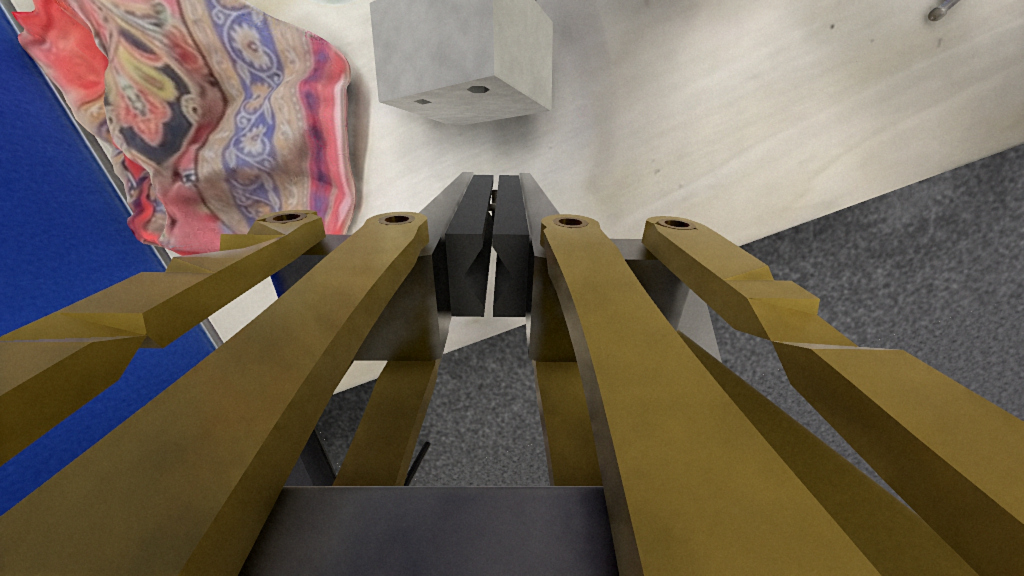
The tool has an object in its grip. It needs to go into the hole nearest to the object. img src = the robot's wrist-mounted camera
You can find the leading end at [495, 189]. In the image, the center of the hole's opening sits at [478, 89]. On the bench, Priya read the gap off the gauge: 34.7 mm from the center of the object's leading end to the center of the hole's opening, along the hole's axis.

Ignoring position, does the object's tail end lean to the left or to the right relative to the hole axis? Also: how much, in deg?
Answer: left, 1°
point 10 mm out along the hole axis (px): [479, 119]
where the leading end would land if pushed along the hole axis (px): [493, 91]
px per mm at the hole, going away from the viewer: 1.0
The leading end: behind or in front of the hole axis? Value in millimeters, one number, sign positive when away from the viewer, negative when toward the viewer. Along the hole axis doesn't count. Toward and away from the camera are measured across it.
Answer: +2
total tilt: 2°
